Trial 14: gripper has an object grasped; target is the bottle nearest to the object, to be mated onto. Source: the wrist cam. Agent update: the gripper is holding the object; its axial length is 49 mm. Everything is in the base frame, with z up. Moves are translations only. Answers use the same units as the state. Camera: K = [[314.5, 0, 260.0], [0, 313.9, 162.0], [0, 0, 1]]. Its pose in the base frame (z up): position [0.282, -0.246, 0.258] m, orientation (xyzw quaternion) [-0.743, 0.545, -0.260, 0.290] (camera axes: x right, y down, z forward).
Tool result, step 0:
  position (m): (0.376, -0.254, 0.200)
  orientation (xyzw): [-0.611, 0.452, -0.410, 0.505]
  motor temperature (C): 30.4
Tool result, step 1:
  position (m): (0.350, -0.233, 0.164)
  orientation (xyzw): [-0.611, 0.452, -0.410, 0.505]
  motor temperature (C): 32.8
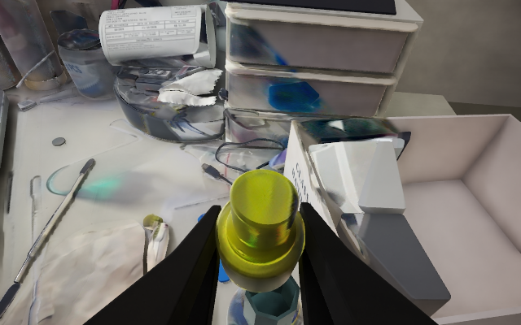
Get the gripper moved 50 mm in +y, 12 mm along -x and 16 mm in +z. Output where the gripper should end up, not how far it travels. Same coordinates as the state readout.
(0.338, -0.183, 0.180)

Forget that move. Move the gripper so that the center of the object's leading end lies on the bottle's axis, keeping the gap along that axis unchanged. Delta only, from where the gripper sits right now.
(-0.001, -0.009, 0.000)

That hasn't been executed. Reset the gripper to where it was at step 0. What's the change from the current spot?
(0.026, -0.021, 0.036)
